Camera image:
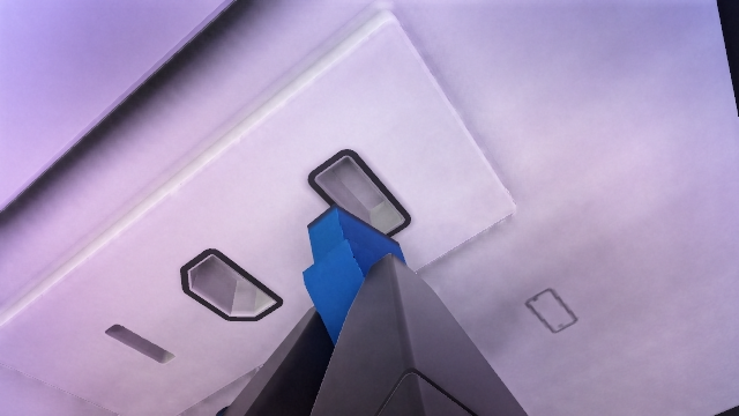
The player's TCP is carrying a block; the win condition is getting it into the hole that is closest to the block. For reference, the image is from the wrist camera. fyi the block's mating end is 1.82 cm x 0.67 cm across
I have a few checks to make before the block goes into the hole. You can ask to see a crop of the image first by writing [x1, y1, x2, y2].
[260, 110, 430, 280]
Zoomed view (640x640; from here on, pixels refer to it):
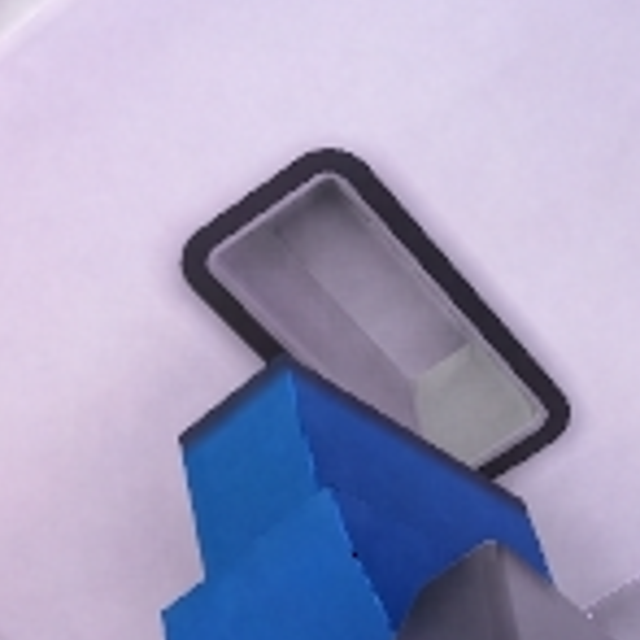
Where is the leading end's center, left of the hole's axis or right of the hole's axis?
left
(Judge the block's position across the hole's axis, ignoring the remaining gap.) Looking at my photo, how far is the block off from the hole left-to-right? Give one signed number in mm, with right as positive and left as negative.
-2.3 mm
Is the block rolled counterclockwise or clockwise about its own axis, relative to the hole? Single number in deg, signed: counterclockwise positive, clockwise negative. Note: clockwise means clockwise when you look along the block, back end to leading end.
7
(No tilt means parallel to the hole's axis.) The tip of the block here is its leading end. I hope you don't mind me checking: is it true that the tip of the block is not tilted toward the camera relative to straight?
No
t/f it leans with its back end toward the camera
false
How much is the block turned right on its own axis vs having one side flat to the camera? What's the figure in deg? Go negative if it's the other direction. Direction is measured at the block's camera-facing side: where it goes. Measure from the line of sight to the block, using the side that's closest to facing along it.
-31
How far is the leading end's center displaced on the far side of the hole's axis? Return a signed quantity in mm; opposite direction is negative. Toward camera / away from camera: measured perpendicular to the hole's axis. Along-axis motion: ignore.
0.3
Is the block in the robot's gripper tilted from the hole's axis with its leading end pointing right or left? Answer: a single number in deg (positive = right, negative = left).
-5
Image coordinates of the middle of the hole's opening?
[385, 343]
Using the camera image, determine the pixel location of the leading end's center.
[361, 470]
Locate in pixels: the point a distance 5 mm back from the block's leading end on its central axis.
[384, 552]
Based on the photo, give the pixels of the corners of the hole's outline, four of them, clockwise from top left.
[211, 261], [330, 176], [543, 418], [432, 489]
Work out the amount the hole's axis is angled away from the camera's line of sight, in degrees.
34°
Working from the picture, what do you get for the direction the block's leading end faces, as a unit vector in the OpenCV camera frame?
[-0.23, -0.71, 0.66]
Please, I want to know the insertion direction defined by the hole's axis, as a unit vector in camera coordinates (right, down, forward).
[-0.12, -0.56, 0.82]
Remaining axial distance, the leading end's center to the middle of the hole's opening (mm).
10.0 mm
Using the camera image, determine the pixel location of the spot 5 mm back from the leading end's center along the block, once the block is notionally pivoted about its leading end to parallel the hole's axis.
[372, 538]
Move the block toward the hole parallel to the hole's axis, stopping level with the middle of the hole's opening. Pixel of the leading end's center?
[343, 355]
